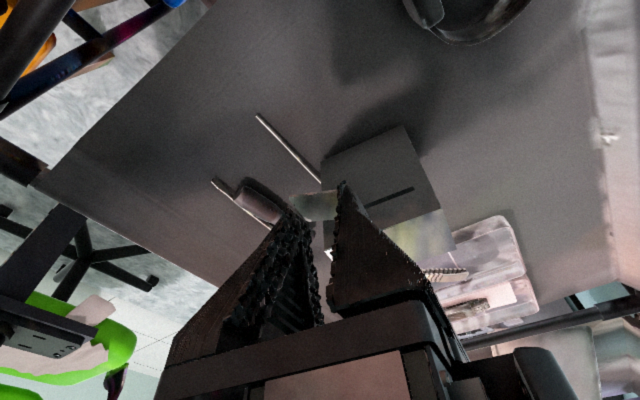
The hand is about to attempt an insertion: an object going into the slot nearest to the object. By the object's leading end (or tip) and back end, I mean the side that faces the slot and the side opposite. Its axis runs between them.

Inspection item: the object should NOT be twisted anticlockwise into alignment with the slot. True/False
False
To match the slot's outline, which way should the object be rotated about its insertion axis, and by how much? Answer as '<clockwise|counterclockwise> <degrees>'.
counterclockwise 20
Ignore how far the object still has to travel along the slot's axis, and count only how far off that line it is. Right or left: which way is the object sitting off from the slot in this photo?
left
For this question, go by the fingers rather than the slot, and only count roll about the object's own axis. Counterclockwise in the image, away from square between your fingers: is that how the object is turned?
No
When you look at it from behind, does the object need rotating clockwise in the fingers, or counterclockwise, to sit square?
counterclockwise
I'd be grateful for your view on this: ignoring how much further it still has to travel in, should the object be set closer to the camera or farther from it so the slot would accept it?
farther
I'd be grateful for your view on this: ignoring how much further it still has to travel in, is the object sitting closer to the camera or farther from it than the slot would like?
closer
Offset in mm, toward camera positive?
12.5 mm
